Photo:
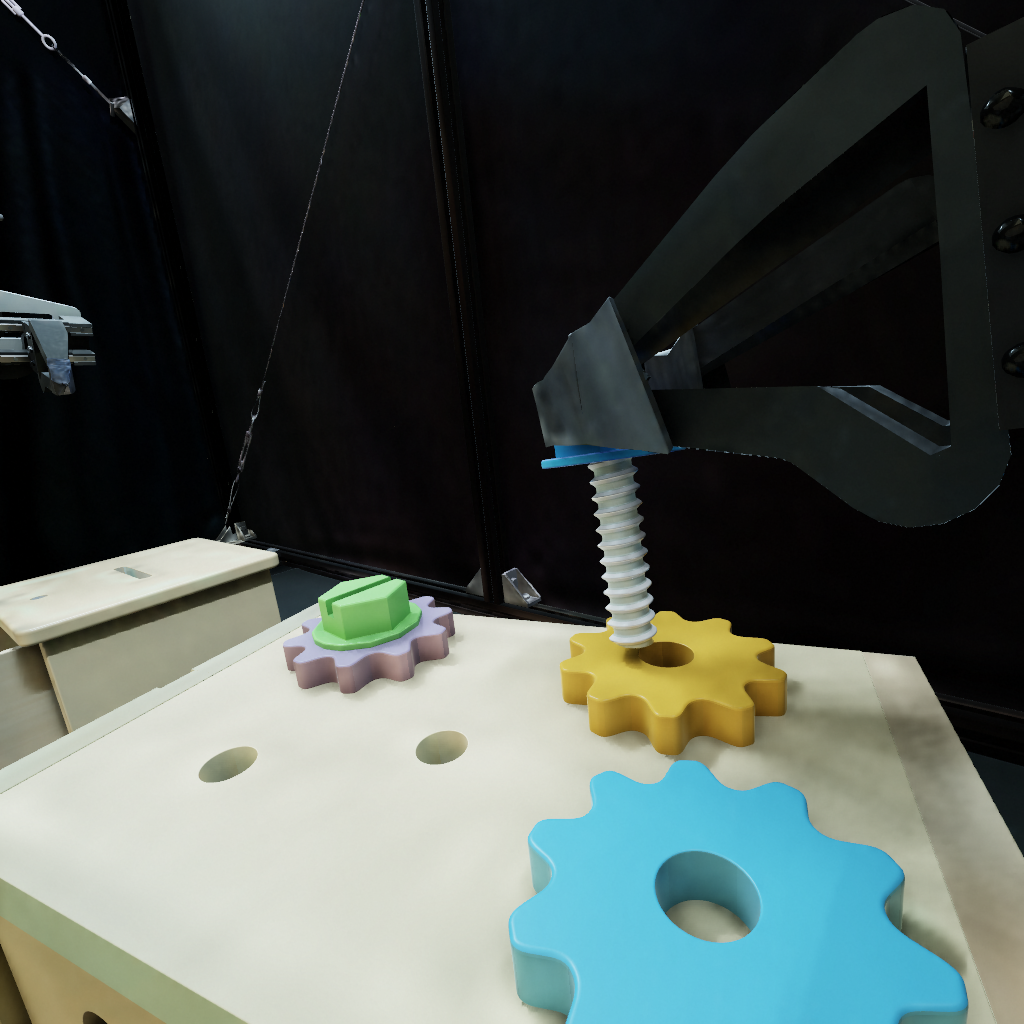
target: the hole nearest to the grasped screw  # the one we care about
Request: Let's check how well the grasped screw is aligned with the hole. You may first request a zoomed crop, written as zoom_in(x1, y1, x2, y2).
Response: zoom_in(480, 480, 720, 720)
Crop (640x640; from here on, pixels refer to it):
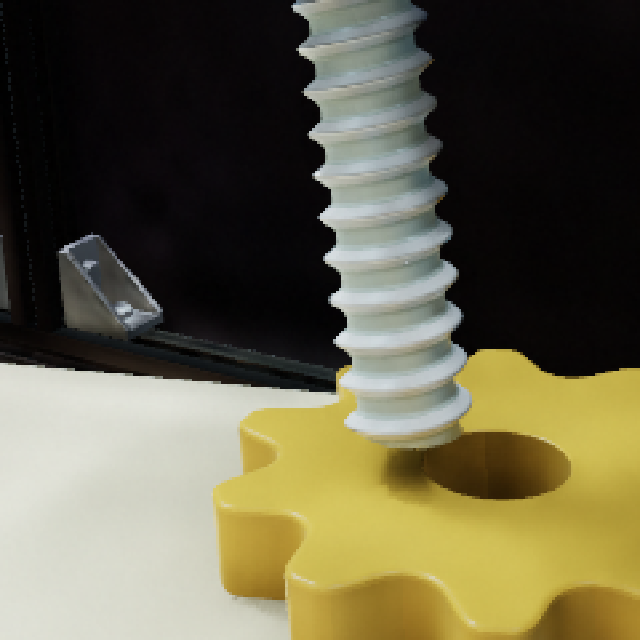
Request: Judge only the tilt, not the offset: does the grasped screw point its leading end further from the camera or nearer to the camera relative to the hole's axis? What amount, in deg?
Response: nearer, 7 deg
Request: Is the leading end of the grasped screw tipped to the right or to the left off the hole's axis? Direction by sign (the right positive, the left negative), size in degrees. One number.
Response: 4
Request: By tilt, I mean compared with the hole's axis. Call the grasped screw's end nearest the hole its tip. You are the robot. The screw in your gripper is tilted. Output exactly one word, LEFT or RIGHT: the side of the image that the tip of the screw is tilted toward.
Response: RIGHT
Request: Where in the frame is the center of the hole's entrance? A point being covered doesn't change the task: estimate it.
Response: (495, 463)
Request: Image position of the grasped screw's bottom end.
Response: (403, 433)
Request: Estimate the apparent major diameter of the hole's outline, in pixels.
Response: 148 px
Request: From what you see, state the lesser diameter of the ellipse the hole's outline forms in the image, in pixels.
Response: 68 px
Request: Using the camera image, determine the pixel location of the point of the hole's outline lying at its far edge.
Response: (491, 429)
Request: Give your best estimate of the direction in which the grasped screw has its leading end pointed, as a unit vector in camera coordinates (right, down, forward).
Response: [0.14, 0.99, 0.09]
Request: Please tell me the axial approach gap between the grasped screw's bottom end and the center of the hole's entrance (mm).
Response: 4 mm
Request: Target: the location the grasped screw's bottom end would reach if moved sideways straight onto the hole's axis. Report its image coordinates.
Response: (494, 426)
